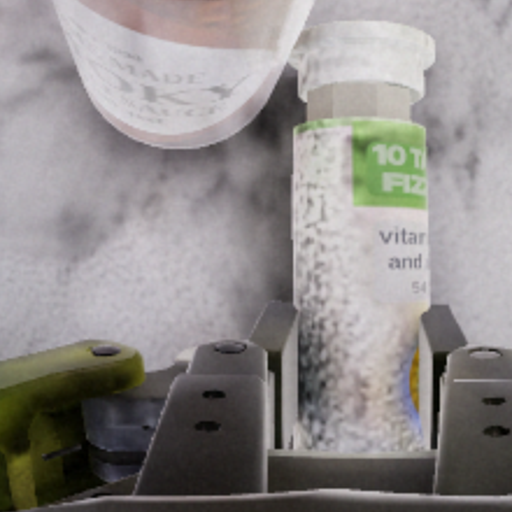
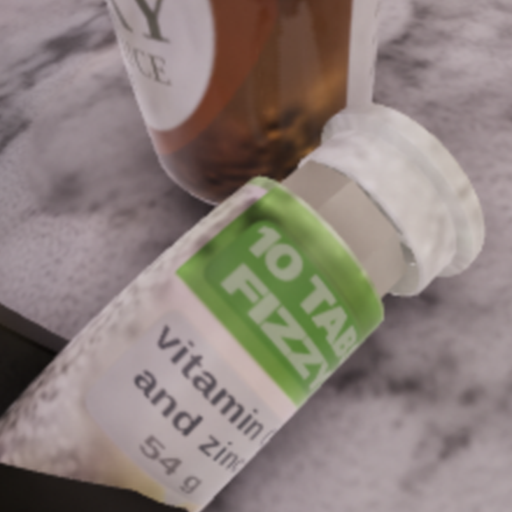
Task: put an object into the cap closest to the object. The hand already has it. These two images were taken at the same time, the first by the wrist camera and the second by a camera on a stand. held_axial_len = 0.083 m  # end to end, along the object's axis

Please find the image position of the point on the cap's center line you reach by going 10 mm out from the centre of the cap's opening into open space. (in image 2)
(310, 272)
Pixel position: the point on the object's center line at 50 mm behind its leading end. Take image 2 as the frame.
(111, 448)
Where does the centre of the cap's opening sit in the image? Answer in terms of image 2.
(355, 232)
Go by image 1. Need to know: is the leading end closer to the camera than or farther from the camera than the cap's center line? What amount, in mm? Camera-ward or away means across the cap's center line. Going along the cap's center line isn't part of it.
closer, 3 mm
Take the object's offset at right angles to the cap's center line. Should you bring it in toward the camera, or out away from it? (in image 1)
Out away from it
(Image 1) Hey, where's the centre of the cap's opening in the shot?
(361, 96)
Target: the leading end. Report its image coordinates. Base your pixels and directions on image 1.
(359, 94)
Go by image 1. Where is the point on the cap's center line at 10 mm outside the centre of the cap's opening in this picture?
(361, 140)
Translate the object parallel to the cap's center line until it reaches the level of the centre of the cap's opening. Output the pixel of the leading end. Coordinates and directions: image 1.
(359, 93)
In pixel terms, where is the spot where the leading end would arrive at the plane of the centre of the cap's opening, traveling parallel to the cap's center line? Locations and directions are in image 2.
(351, 220)
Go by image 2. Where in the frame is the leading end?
(350, 221)
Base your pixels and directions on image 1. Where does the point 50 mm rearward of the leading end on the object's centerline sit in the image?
(360, 322)
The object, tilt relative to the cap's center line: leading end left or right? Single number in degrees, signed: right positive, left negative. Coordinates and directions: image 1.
0
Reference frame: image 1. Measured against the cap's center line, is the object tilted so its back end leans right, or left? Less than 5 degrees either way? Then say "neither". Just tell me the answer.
neither
